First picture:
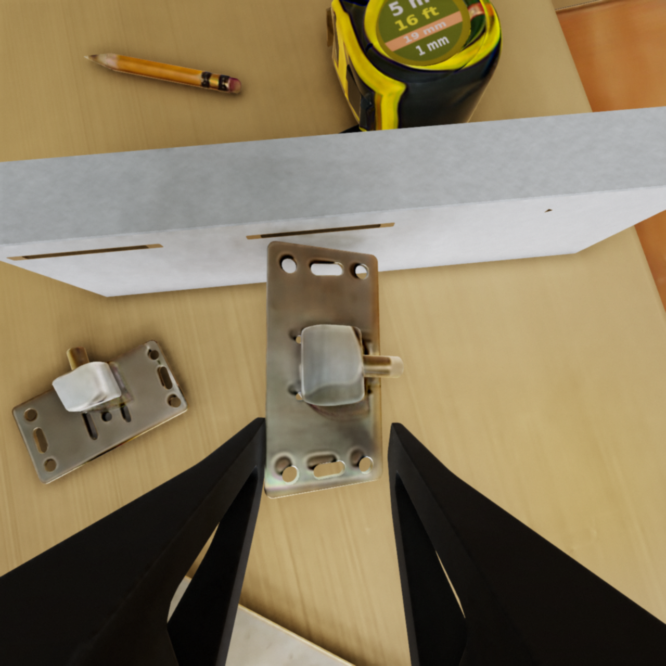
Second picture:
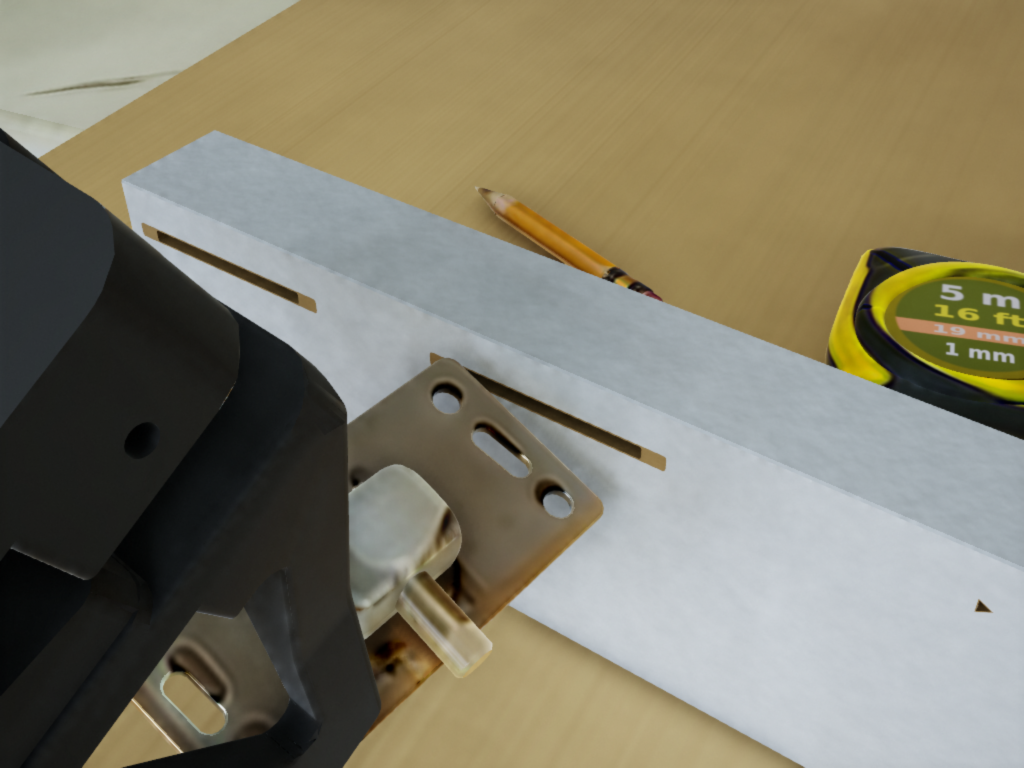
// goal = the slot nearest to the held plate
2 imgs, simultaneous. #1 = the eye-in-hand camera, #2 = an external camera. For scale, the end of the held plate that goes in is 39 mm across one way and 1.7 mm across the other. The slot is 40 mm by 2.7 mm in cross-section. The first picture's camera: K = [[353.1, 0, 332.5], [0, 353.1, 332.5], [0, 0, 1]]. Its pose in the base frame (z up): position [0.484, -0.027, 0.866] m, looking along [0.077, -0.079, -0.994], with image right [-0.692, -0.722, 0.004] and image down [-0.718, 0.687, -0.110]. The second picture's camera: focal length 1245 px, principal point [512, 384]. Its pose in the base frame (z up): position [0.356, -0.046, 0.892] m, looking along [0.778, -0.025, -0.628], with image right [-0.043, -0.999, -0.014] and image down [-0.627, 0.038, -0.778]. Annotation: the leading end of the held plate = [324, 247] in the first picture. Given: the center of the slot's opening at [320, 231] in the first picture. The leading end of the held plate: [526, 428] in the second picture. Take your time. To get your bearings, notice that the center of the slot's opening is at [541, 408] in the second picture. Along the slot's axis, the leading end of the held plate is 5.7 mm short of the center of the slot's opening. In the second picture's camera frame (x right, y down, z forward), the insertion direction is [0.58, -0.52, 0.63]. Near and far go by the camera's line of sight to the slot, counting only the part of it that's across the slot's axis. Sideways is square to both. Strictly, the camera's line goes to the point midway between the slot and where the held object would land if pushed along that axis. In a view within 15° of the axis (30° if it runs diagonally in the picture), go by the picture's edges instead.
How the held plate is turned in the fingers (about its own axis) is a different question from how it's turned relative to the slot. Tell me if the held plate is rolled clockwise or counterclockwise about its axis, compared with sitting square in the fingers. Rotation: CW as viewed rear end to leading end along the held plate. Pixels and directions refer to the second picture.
Clockwise
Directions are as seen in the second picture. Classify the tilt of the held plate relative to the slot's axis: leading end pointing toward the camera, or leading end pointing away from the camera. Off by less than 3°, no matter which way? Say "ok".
Toward
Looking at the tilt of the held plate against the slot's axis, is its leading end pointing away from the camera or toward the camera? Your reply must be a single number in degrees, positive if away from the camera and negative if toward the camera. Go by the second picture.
-4
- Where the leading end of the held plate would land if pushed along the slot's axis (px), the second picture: [545, 410]
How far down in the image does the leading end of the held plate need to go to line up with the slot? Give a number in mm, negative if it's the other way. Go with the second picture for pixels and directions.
-1
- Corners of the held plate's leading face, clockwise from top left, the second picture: [449, 352], [610, 502], [606, 507], [447, 358]
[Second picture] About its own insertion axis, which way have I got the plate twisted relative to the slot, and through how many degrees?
Clockwise, through 22 degrees.
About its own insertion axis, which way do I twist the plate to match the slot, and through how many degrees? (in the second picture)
Counterclockwise, through 22 degrees.
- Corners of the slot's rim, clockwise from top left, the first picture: [260, 234], [380, 224], [379, 227], [261, 238]
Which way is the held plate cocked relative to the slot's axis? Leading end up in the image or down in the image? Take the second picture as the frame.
Down
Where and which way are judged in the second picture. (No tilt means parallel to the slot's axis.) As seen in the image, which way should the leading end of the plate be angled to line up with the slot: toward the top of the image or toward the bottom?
top
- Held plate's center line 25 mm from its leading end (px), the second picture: [425, 511]
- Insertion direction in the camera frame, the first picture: [-0.10, -0.99, 0.11]
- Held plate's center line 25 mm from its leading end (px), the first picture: [325, 322]
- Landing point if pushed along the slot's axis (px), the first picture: [323, 230]
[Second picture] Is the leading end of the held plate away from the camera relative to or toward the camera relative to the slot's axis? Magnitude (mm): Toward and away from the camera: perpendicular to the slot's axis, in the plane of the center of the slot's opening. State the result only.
0 mm
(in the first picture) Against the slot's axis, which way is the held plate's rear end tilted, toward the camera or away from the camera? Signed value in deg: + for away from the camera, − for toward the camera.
1
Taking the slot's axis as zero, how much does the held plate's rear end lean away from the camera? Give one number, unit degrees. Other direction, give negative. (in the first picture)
1
